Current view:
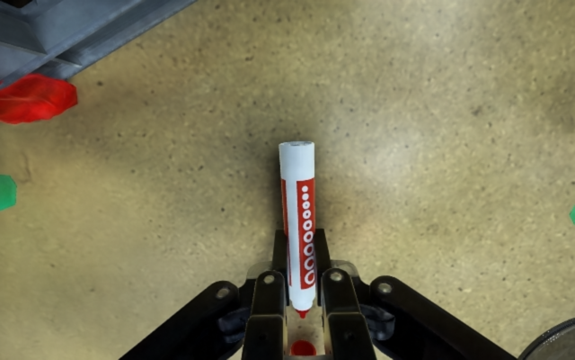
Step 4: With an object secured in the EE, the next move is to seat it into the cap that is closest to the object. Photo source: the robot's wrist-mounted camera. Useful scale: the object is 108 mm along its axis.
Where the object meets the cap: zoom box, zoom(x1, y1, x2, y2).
zoom(240, 220, 380, 360)
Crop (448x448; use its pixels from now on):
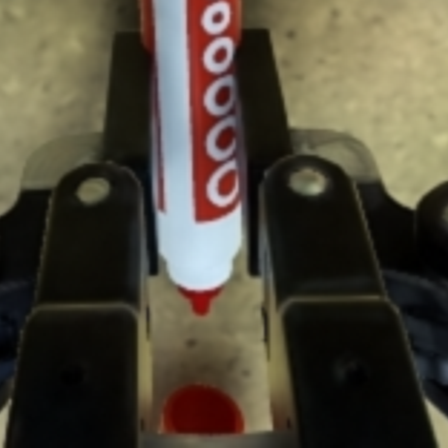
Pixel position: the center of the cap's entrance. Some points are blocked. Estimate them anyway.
(203, 417)
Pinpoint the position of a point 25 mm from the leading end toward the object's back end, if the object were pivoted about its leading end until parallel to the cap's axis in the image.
(215, 194)
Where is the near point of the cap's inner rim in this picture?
(200, 446)
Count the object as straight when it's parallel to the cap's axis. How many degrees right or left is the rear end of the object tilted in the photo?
8° left.
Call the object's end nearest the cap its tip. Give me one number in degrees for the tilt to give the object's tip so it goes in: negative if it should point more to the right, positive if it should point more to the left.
+8°
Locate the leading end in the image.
(201, 309)
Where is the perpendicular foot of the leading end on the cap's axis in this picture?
(217, 313)
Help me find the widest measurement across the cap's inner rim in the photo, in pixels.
68
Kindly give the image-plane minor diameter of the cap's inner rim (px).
55
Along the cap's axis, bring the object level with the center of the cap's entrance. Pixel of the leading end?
(187, 413)
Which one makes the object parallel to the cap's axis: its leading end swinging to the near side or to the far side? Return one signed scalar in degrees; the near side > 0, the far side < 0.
5
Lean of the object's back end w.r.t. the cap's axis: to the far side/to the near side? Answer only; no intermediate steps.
Near side
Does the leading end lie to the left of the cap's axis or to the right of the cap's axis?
Left
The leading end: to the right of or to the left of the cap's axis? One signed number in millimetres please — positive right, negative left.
-3
